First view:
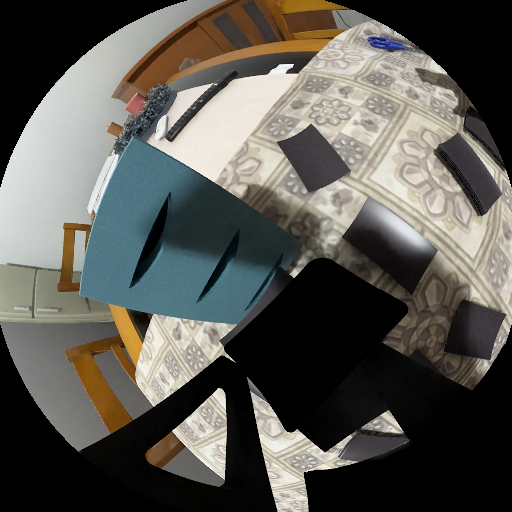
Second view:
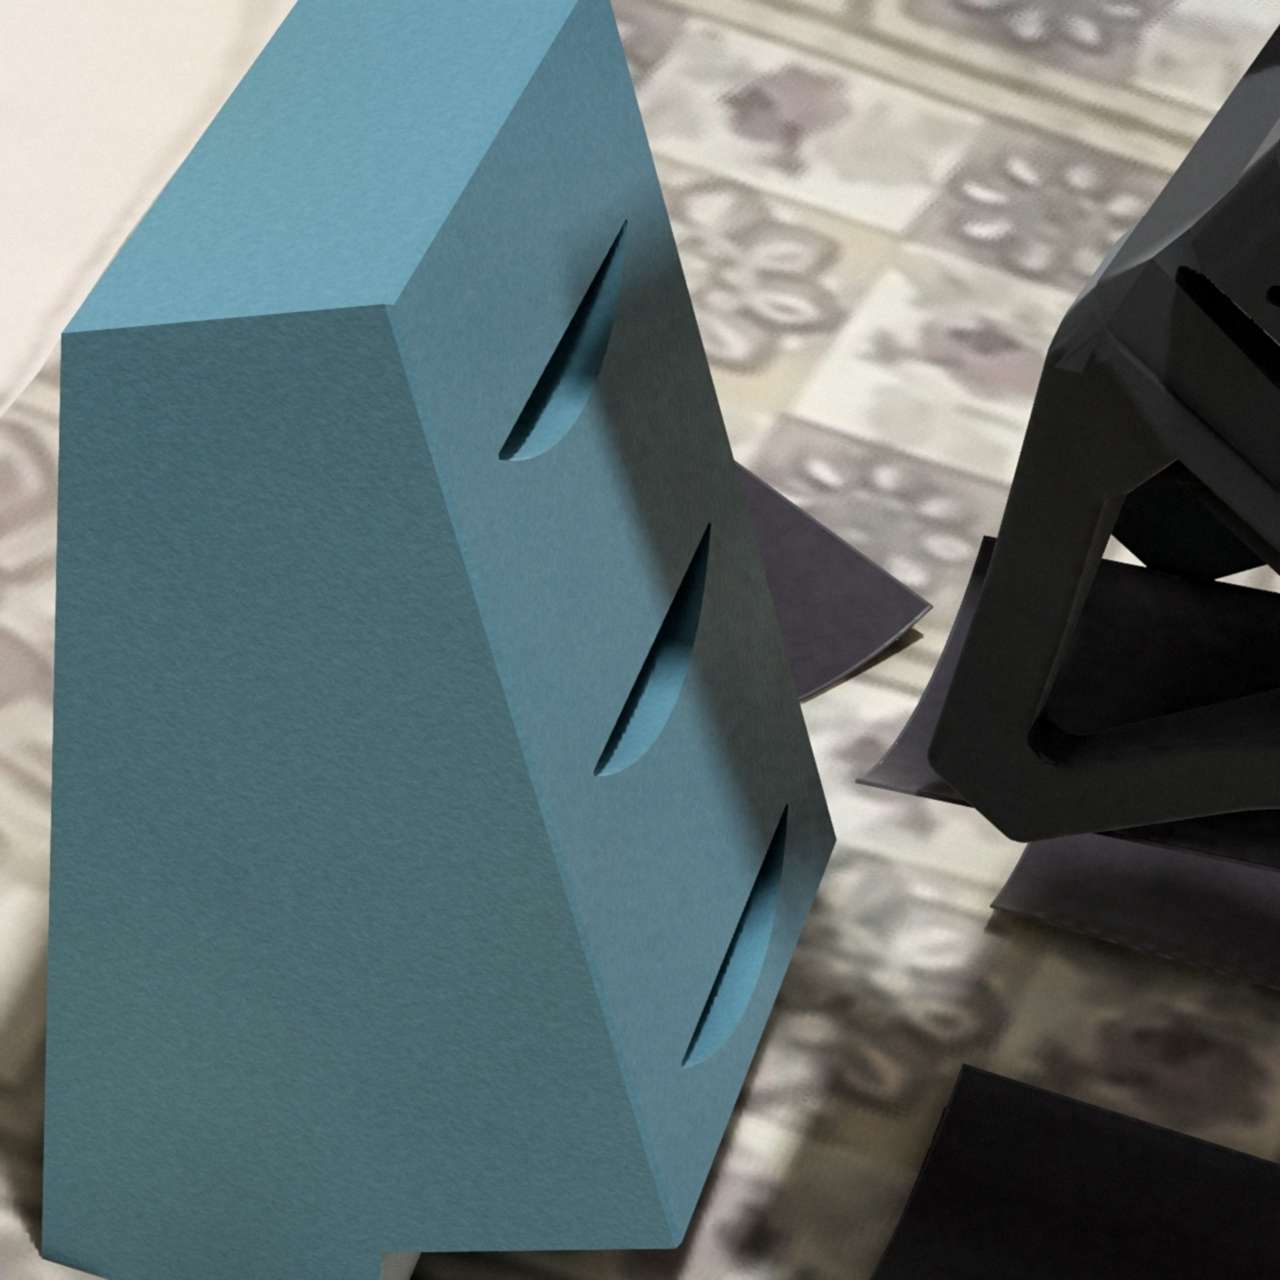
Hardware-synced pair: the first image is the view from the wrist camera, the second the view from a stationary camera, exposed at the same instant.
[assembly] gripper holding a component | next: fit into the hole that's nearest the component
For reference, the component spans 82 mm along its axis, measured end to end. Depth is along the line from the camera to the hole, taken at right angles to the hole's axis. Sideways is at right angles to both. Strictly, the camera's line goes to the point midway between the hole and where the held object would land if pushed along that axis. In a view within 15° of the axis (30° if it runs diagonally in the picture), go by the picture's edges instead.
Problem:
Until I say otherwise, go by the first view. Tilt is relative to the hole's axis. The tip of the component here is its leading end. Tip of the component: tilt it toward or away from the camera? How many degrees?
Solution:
Away, 15°

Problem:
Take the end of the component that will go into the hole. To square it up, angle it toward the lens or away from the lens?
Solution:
Away from the lens

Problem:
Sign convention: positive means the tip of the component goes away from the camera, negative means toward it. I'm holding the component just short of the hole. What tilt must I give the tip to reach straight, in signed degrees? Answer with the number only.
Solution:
15

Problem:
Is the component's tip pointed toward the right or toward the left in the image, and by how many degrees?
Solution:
Toward the left, 3°

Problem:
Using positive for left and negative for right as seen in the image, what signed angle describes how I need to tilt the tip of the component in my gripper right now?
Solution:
-3°

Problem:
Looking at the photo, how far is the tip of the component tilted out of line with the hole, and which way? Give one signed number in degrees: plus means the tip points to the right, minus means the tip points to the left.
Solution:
-3°

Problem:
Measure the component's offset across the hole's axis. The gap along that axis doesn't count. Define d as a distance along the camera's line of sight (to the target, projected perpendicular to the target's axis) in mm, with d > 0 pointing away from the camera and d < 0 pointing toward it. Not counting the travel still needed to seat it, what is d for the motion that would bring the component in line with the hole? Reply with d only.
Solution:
-2.0

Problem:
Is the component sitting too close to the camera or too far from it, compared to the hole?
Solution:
Too far
